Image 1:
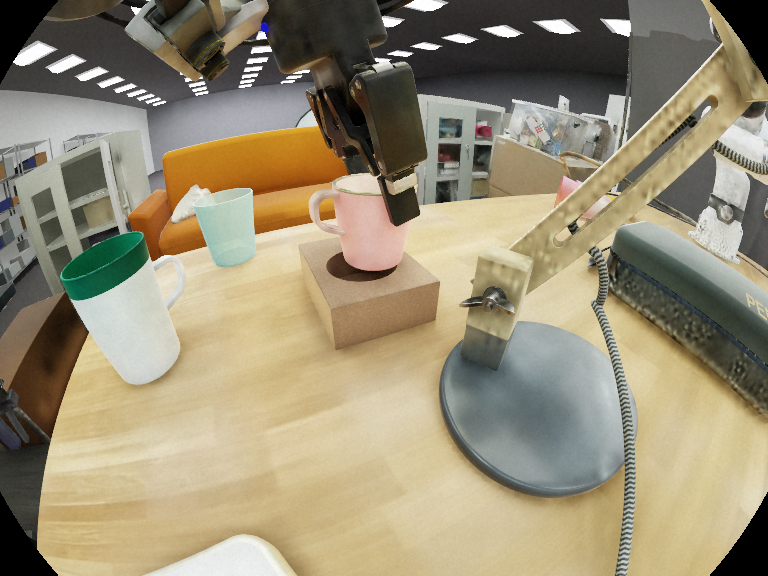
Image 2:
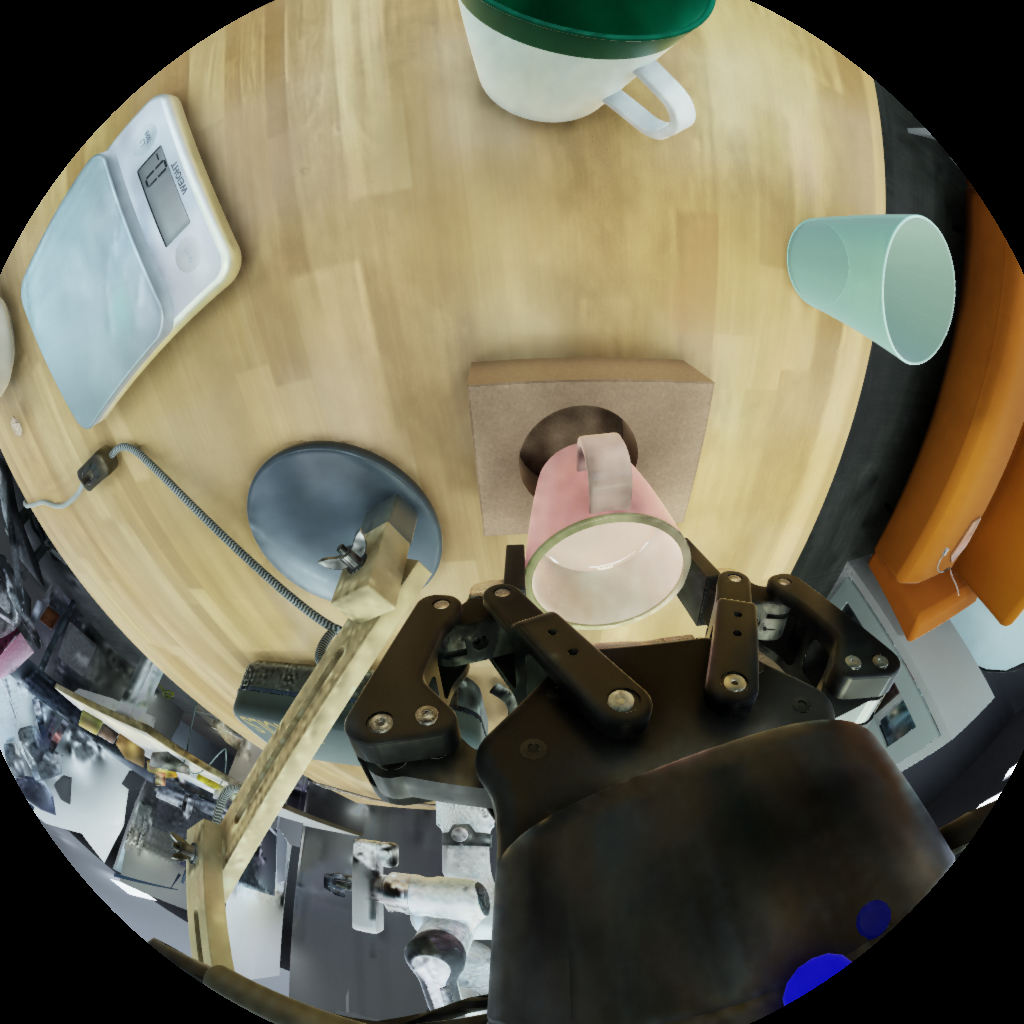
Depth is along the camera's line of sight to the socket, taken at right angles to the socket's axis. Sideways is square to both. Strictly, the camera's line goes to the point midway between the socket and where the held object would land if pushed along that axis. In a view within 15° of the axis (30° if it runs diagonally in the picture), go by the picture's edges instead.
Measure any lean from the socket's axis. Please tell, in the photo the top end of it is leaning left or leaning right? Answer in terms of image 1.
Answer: right

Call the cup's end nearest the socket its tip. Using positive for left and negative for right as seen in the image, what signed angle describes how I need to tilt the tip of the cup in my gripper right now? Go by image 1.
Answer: -2°

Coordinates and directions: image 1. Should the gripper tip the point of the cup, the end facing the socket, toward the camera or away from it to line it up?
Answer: Toward the camera

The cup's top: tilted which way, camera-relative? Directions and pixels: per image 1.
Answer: Toward the camera.

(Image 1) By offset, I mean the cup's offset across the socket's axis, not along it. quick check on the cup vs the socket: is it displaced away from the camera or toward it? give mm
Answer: away from the camera, 7.4 mm

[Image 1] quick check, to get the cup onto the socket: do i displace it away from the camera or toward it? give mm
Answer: toward the camera, 7.4 mm

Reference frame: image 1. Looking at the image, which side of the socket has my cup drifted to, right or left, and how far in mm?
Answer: Right, 9.6 mm

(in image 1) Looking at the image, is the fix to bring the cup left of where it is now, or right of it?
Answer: The fix is to bring it left.
